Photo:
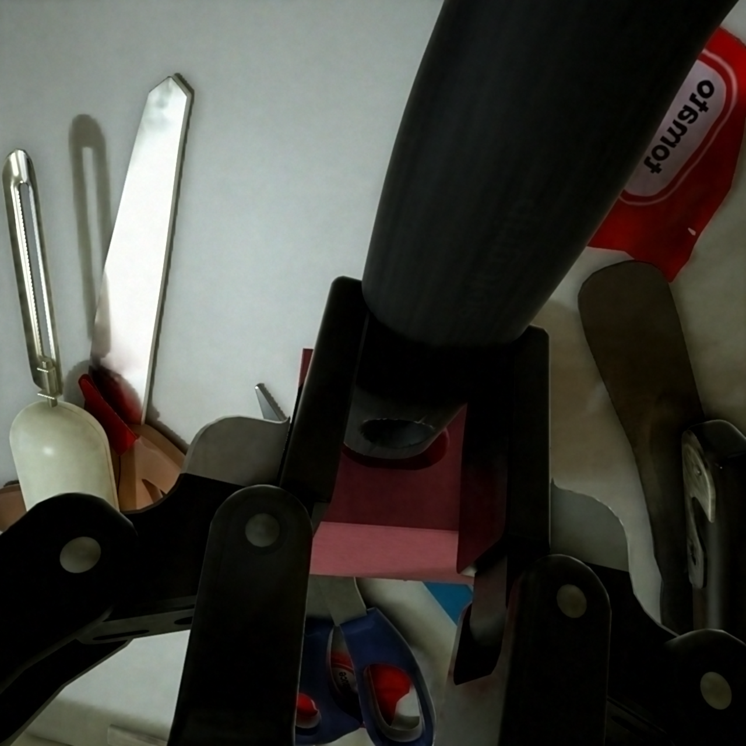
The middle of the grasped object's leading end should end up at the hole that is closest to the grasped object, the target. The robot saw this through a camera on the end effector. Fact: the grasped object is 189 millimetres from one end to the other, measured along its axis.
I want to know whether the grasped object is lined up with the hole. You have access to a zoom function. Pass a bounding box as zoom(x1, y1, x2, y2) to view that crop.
zoom(130, 140, 570, 580)
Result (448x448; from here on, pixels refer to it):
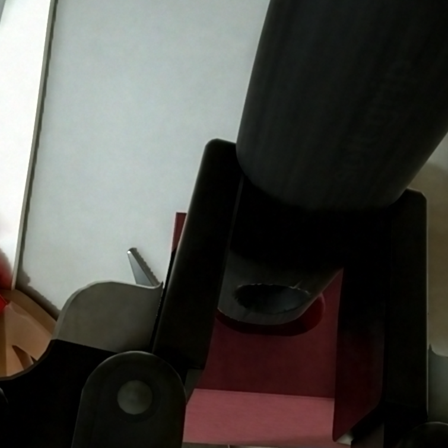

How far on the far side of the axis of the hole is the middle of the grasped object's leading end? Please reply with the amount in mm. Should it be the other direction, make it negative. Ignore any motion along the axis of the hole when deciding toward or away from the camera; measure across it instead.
-1.6

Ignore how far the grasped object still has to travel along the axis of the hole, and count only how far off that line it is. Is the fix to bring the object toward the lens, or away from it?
Away from the lens, 1.6 mm.

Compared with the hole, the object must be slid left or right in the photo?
Right

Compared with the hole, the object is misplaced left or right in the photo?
Left

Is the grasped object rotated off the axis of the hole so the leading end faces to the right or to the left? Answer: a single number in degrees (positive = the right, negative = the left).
-6

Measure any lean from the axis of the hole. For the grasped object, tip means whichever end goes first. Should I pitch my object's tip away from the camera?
Yes.

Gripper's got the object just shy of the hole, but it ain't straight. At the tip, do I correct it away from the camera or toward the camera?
Away

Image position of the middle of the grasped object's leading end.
[256, 304]

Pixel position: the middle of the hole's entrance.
[267, 301]

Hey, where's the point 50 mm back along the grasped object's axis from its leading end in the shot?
[323, 157]

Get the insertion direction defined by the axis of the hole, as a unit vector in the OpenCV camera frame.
[-0.09, 0.52, 0.85]

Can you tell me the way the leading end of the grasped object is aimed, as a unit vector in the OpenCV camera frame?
[-0.19, 0.54, 0.82]

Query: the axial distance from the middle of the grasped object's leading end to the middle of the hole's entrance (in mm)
0.5 mm

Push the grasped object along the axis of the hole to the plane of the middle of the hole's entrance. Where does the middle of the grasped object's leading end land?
[256, 305]

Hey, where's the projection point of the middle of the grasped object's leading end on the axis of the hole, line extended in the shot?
[268, 300]

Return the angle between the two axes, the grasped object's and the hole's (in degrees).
7°
